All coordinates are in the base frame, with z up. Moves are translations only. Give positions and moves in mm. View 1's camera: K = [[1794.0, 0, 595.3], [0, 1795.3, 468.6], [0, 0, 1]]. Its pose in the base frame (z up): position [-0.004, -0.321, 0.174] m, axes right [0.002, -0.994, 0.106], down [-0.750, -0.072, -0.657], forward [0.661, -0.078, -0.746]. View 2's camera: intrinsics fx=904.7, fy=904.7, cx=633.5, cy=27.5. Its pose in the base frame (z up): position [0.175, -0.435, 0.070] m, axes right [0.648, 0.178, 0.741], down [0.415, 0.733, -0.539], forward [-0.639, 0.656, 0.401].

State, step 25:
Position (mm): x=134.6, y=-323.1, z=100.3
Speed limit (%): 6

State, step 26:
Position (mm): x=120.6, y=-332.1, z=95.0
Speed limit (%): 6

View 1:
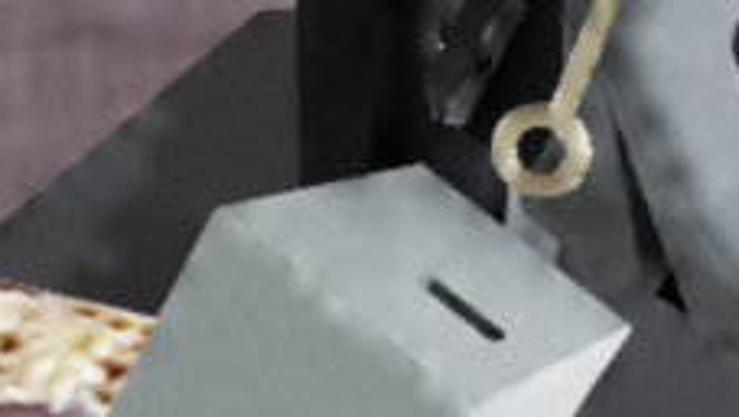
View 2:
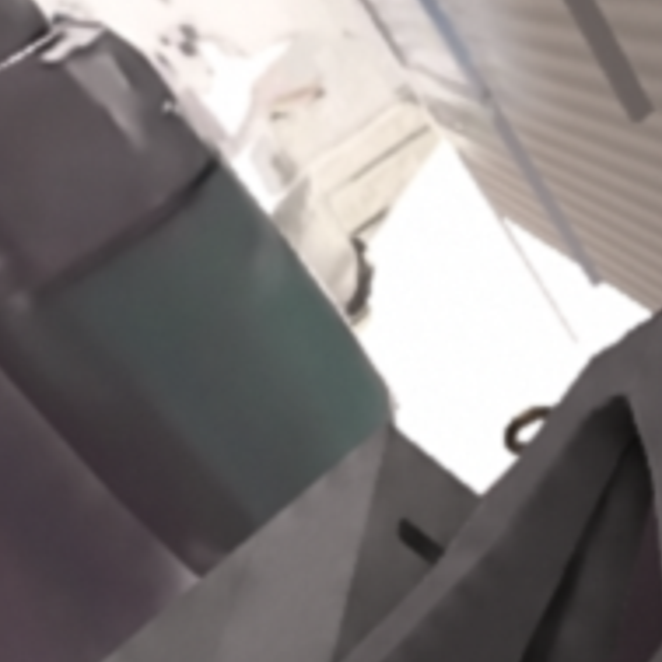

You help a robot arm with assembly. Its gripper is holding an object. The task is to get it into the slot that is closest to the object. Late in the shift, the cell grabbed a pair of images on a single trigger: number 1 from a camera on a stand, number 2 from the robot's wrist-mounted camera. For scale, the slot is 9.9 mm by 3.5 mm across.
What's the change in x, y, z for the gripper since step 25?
x=-14.0, y=-9.0, z=-5.3

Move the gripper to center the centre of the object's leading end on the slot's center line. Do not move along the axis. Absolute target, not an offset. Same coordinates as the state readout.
x=124.4, y=-333.5, z=93.0
